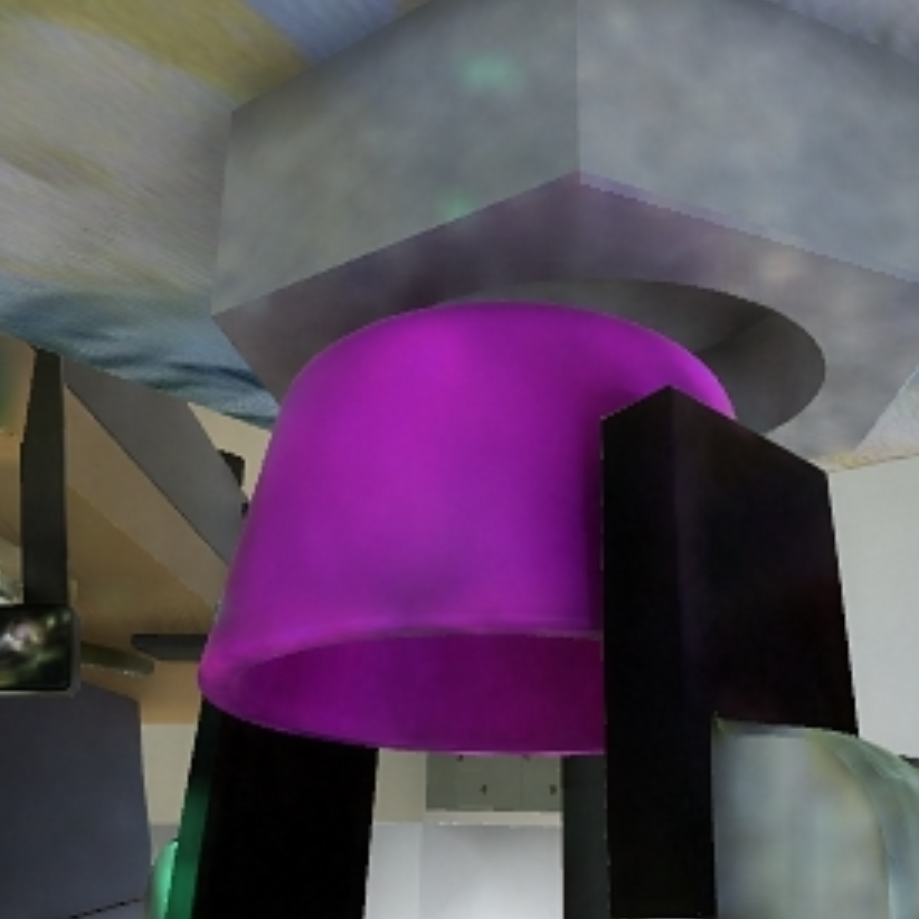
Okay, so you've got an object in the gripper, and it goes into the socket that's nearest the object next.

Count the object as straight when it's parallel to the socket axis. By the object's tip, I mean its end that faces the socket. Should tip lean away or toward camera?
toward
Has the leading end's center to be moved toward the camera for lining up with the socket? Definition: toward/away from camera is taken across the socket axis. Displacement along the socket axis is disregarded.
No
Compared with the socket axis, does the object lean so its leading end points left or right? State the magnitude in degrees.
0 degrees
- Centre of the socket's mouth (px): (582, 395)
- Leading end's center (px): (506, 409)
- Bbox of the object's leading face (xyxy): [298, 288, 715, 492]
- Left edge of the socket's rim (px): (352, 398)
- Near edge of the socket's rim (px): (591, 278)
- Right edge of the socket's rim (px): (817, 393)
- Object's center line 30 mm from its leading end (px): (503, 668)
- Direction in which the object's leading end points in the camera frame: [0.02, -0.92, 0.39]
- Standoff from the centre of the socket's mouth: 7 mm
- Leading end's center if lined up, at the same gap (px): (583, 447)
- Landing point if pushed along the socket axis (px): (506, 352)
